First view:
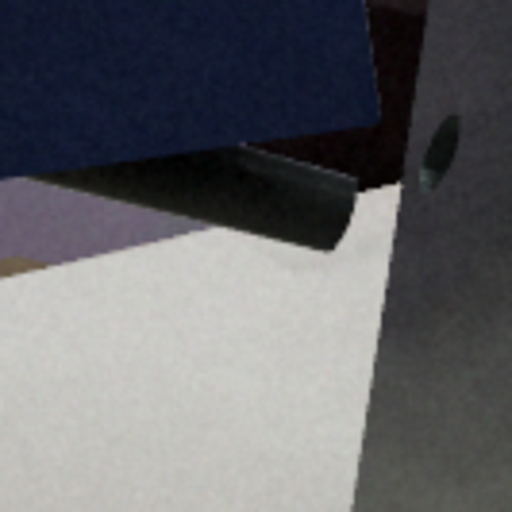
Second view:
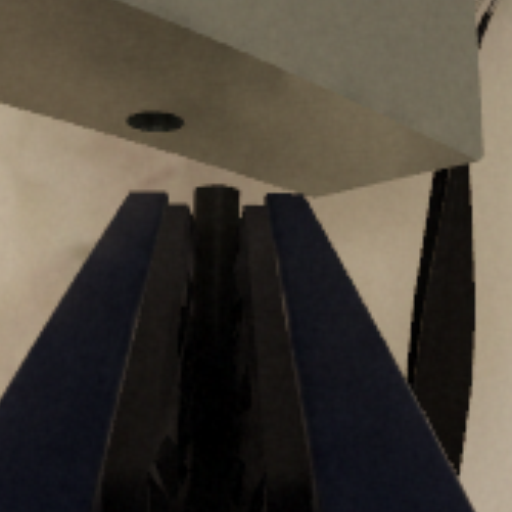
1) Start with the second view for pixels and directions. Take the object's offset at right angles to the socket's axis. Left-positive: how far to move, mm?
6.4 mm
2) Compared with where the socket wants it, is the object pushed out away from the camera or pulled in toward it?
Pushed out
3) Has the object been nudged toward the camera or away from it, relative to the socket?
Away from it
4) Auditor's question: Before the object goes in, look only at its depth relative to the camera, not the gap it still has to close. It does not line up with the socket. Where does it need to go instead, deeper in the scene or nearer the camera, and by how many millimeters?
Nearer the camera, 4.1 mm
